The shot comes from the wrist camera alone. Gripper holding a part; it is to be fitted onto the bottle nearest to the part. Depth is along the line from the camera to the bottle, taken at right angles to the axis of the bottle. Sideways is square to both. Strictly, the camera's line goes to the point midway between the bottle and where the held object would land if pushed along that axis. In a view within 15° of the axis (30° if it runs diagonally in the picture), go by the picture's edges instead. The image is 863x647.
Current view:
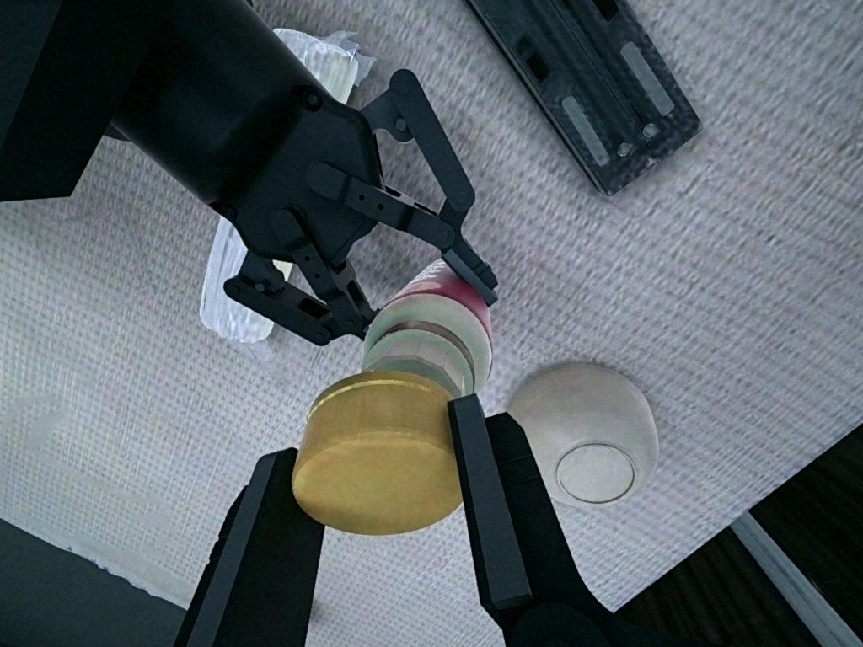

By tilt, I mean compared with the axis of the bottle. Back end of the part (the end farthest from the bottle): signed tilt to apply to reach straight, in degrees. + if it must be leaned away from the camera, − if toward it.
-10°

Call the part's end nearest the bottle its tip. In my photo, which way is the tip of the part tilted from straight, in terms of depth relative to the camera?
Toward the camera

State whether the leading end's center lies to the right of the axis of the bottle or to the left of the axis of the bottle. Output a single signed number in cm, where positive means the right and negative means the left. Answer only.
-0.33

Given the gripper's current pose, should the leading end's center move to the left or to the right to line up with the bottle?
right

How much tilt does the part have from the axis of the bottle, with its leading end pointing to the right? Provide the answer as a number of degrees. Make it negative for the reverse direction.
-16

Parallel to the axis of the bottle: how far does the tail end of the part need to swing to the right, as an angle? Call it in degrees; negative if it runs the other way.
-16
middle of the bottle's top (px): [407, 406]
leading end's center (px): [386, 427]
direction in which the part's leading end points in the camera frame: [-0.07, -0.55, 0.83]
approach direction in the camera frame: [0.14, -0.31, 0.94]
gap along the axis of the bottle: 1.31 cm
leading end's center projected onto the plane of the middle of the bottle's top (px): [398, 400]
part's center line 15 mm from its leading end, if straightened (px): [368, 468]
